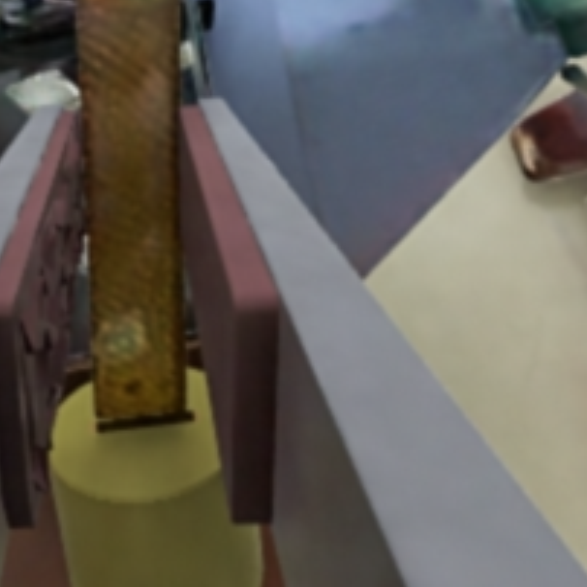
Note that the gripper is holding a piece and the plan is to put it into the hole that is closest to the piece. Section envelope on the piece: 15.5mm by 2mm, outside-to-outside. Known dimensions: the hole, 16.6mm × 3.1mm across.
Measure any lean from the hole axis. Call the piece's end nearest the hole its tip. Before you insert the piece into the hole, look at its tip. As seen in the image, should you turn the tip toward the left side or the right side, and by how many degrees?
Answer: The right side, 5 degrees
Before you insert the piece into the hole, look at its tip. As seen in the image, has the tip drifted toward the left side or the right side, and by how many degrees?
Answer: The left side, 5 degrees
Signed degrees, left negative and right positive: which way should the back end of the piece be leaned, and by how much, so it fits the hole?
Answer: -5°
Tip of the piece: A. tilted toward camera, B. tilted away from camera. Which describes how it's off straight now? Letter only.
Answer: B
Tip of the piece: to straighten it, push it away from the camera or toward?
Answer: Toward
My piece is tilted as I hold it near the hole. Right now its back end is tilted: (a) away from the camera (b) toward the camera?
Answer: b
